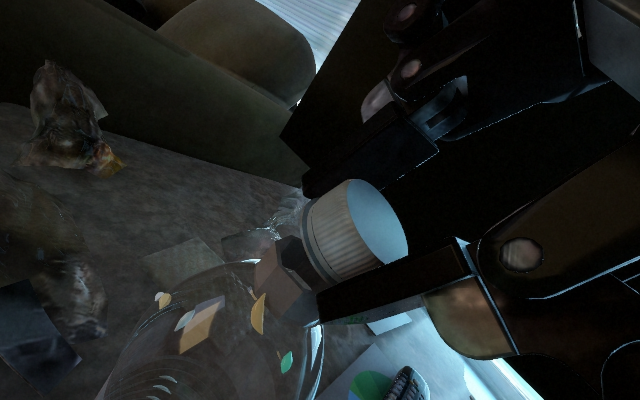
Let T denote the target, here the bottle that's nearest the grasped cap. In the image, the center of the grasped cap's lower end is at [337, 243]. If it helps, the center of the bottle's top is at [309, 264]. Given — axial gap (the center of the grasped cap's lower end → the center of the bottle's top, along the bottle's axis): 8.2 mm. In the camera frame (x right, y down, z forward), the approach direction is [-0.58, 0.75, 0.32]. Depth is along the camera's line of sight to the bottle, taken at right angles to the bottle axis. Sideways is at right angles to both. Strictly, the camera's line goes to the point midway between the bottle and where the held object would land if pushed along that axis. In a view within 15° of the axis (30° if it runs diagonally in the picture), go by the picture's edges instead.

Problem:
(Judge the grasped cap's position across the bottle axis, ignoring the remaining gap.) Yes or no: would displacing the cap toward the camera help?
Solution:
Yes
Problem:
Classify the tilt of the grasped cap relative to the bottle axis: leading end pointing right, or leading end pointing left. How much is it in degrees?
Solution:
17° left
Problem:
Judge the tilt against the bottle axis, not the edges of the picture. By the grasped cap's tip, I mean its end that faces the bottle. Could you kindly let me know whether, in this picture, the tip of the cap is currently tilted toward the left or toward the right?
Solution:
The tip is tilted toward the left.
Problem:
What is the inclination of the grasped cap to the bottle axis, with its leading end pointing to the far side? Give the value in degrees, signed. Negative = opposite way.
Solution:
12
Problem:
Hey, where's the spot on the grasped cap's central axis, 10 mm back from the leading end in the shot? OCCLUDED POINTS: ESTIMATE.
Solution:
[363, 229]
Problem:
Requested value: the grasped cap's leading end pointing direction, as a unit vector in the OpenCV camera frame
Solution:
[-0.70, 0.48, 0.53]
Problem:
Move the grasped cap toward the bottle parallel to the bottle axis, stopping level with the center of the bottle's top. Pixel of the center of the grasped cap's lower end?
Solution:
[321, 261]
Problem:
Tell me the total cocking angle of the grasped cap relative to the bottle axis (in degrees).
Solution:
21
